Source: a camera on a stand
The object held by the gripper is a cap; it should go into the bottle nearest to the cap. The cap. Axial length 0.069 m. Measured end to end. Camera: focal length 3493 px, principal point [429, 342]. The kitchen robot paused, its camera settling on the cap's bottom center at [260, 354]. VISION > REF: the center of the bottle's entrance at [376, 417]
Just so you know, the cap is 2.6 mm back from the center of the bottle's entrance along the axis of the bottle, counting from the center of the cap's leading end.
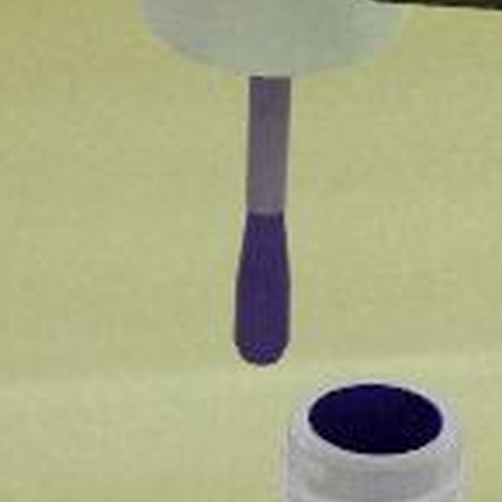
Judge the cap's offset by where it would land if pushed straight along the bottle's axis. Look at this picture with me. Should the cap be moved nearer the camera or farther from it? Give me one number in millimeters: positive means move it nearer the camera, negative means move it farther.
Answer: +3.4 mm

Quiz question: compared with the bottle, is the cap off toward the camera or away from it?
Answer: Away from it

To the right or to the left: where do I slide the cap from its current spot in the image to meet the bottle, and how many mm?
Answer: To the right, 8.1 mm

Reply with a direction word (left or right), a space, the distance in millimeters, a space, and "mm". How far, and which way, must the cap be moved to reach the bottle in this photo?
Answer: right 8.1 mm

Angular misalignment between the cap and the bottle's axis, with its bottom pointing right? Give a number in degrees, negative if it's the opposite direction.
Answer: -0.2

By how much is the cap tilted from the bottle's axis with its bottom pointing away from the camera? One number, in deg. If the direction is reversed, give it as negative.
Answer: +4.7

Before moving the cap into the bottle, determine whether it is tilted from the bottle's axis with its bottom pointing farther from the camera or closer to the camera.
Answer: Farther

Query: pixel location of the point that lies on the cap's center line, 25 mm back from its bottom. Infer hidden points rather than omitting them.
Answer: [271, 43]

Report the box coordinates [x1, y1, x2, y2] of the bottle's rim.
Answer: [310, 382, 441, 454]

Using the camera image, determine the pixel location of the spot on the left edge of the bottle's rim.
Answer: [309, 415]

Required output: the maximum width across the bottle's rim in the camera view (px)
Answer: 132 px

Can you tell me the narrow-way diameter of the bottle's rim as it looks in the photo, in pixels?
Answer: 71 px

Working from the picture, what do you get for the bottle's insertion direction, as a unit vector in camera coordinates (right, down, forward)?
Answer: [-0.05, 0.85, 0.52]

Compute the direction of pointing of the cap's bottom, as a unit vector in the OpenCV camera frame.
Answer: [-0.06, 0.81, 0.59]

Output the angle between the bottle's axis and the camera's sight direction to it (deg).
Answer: 57.3°

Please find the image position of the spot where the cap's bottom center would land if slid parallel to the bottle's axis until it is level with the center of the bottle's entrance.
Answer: [259, 386]
